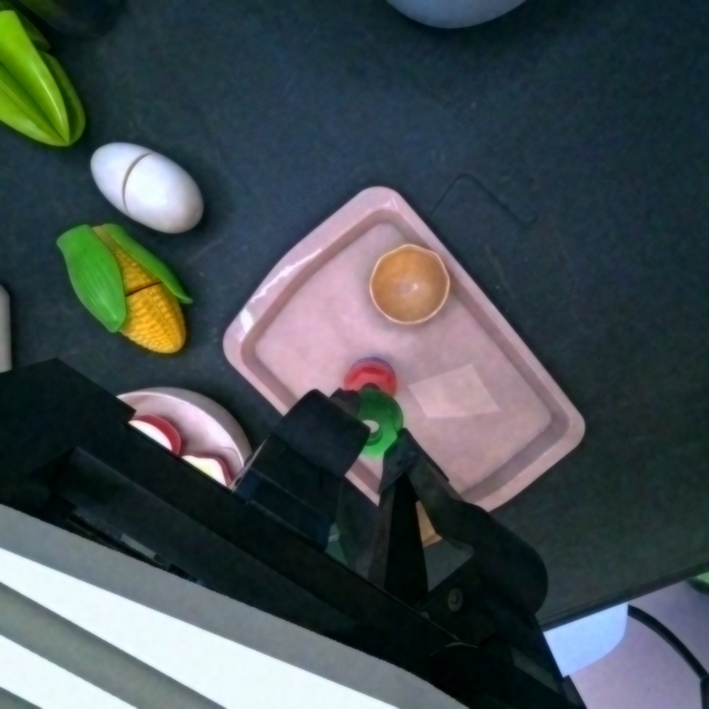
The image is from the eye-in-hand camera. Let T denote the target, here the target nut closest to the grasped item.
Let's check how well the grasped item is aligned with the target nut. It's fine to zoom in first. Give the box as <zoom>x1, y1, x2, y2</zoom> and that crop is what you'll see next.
<zoom>310, 350, 450, 490</zoom>
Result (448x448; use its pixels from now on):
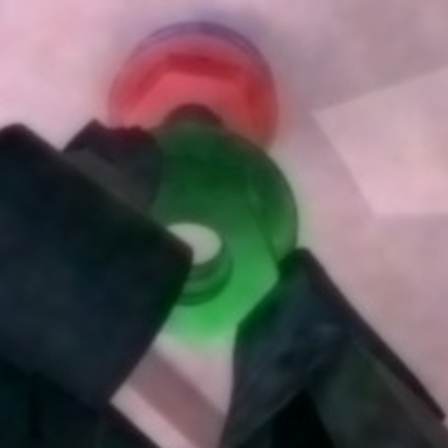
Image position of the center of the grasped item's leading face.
(187, 222)
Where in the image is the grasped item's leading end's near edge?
(186, 119)
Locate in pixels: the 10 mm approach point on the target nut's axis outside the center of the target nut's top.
(193, 156)
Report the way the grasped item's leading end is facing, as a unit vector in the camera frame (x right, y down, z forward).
[0.05, -0.26, 0.97]
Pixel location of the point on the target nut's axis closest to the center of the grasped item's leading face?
(194, 211)
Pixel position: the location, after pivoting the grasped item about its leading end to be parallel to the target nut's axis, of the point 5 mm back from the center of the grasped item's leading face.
(187, 237)
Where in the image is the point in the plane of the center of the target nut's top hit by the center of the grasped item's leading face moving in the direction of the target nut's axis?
(187, 145)
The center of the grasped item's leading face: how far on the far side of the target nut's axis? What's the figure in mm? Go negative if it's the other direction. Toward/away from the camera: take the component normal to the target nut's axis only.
+1.9
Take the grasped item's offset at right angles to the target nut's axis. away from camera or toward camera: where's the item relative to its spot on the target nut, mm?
away from camera, 1.9 mm
